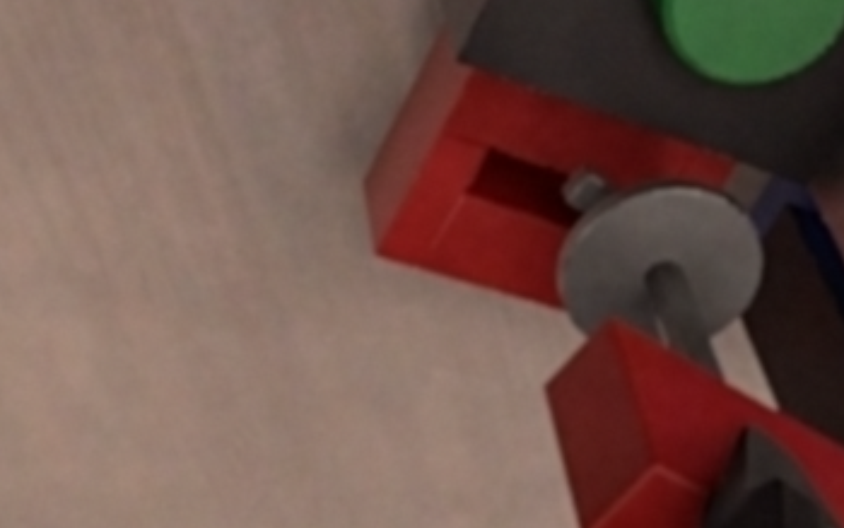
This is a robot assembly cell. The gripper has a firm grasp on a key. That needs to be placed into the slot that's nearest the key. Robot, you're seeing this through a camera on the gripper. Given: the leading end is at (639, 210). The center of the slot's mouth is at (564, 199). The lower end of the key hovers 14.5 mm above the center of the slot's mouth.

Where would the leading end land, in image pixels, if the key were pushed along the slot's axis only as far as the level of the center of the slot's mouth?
(617, 151)
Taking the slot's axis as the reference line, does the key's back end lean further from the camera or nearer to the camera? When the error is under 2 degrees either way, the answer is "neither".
neither
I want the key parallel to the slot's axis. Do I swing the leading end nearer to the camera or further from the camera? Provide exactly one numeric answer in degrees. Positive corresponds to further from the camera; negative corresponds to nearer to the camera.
0
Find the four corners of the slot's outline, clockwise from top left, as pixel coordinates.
(489, 149), (659, 205), (634, 247), (465, 193)
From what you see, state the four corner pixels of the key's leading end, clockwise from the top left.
(583, 156), (713, 238), (691, 260), (560, 180)
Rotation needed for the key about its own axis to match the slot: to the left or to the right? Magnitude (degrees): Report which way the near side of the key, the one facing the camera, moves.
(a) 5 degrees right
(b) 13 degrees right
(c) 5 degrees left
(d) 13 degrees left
d
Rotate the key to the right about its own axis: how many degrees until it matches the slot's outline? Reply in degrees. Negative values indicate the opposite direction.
-13
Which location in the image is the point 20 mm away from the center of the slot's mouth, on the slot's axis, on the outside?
(591, 285)
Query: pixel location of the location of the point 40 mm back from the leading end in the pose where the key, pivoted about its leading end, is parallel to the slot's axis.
(712, 406)
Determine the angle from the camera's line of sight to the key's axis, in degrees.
37 degrees
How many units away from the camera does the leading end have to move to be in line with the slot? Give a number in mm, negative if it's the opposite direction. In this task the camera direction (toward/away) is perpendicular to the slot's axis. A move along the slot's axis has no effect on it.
4.9
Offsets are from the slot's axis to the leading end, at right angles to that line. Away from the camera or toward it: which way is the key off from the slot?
toward
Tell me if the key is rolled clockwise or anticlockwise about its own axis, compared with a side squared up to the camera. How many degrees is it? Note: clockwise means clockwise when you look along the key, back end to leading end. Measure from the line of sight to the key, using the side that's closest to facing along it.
Anticlockwise, 32 degrees
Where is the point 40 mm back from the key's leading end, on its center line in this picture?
(710, 405)
